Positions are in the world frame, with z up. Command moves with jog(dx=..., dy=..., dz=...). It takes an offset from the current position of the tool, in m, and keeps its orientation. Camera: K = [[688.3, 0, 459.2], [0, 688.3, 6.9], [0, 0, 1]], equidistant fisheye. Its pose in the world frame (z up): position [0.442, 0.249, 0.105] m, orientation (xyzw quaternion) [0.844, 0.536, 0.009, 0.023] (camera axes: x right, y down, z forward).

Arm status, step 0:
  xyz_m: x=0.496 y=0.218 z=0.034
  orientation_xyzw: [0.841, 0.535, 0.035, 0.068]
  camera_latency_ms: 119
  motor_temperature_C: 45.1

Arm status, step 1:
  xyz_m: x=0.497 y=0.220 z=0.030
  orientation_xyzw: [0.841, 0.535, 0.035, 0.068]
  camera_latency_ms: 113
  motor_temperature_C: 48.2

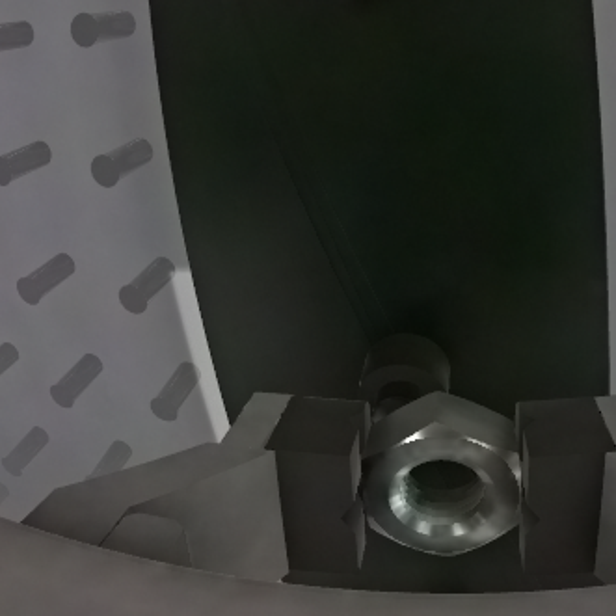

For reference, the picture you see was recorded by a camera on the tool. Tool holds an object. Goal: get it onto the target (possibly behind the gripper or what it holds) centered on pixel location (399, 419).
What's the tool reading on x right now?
0.497

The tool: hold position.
jog(dx=0.000, dy=0.000, dz=0.000)

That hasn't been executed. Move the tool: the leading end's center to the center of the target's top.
jog(dx=0.000, dy=-0.008, dz=-0.013)

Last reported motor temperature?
48.2 C

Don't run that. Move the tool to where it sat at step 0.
jog(dx=-0.001, dy=-0.002, dz=0.004)
